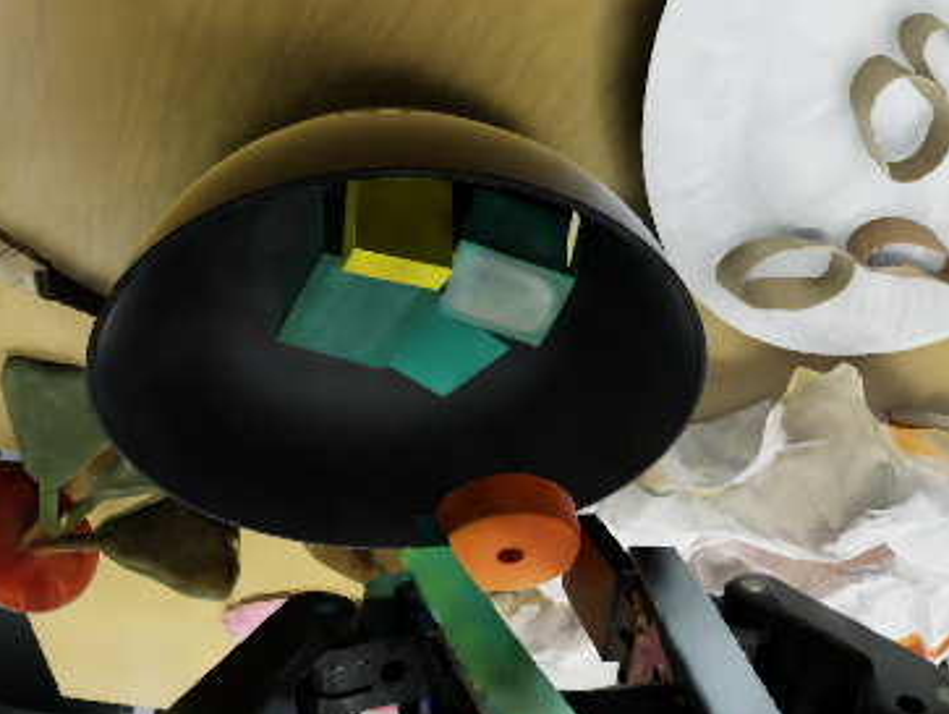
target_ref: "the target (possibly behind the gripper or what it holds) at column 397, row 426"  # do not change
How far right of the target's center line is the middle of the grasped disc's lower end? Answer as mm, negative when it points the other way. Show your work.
Leading end at (504, 517), target at (397, 426)
Gap along the axis ≈ 30.9 mm
Pushed straight in, it lands at (491, 414)
Its miss has a component of 95.4 px right
Scale that way ≈ 3.66 px/mm
Offset = 95.4 / 3.66 = 26.1 mm
Final answer: 26.1
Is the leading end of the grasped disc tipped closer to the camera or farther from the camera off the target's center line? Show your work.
If it were straight, the grasped disc would be seen about 65° from end-on
It's seen about 56° from end-on
Its rear end leans 65 - 56 = 9° closer to the camera, so its leading end points farther from the camera
Final answer: Farther
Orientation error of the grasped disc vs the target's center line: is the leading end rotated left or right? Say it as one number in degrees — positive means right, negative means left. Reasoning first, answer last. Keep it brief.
Leading end at (504, 517)
10 mm back along its center line: (508, 551)
If it were straight, that would be at (508, 554)
The difference has a component of 1.1 px left
At about 4.09 px/mm, that's 1.1 / 4.09 = 0.3 mm
Its rear end leans asin(0.3 / 10) = 2° that way, so its leading end points right
Final answer: 2
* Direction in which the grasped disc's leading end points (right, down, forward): [0.03, -0.79, 0.62]
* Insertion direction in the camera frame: [-0.02, -0.87, 0.48]
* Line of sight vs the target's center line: 57 degrees
